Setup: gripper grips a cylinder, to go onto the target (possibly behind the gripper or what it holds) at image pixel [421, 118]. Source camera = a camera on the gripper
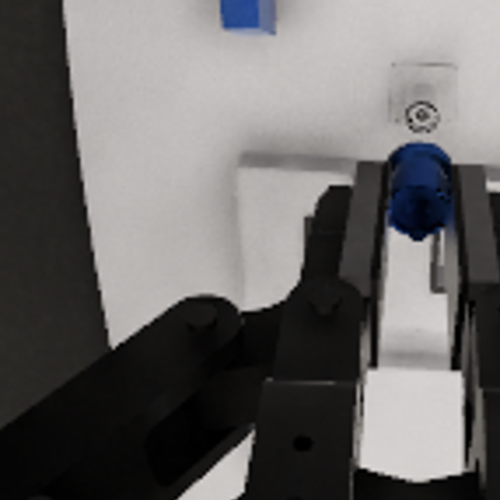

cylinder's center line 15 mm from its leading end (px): (417, 211)
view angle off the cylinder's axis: 34°
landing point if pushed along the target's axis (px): (421, 118)
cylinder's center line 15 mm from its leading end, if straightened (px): (416, 200)
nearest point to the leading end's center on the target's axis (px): (418, 168)
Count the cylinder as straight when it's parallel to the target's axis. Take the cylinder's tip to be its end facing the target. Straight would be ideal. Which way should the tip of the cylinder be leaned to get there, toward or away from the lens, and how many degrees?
Away from the lens, 10°
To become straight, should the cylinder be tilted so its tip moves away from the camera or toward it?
It should be tilted so its tip moves away from the camera.
